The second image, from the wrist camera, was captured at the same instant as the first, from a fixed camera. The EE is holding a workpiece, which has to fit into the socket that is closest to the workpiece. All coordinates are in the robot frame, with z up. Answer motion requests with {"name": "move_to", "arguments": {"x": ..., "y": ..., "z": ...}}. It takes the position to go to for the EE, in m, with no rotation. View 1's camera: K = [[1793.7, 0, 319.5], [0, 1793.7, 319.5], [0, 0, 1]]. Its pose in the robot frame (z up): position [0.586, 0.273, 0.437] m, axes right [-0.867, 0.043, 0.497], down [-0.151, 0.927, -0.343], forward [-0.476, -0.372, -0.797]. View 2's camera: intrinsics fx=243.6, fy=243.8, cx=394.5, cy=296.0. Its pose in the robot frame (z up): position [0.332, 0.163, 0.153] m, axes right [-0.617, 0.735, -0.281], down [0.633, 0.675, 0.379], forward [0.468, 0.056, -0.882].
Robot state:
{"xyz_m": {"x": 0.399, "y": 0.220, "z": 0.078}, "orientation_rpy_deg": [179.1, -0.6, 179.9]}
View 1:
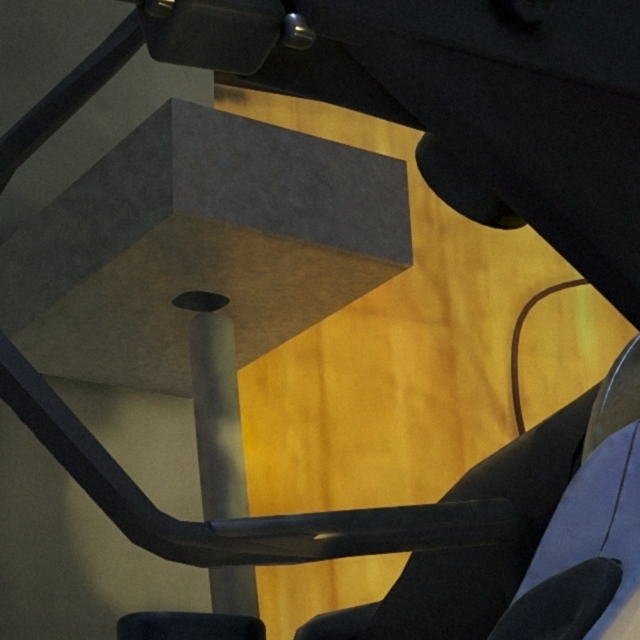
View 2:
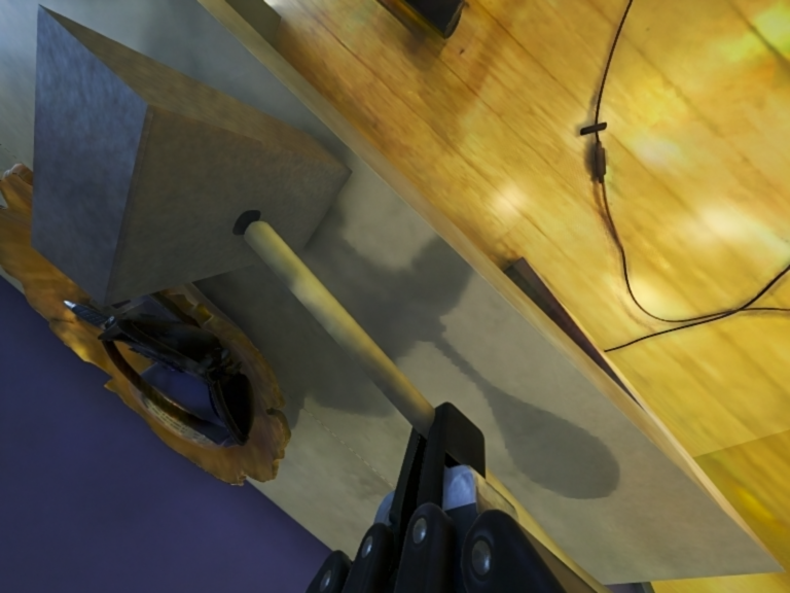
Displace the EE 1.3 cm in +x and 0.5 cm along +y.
{"name": "move_to", "arguments": {"x": 0.412, "y": 0.225, "z": 0.078}}
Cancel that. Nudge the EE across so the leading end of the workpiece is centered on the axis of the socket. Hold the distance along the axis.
{"name": "move_to", "arguments": {"x": 0.400, "y": 0.220, "z": 0.076}}
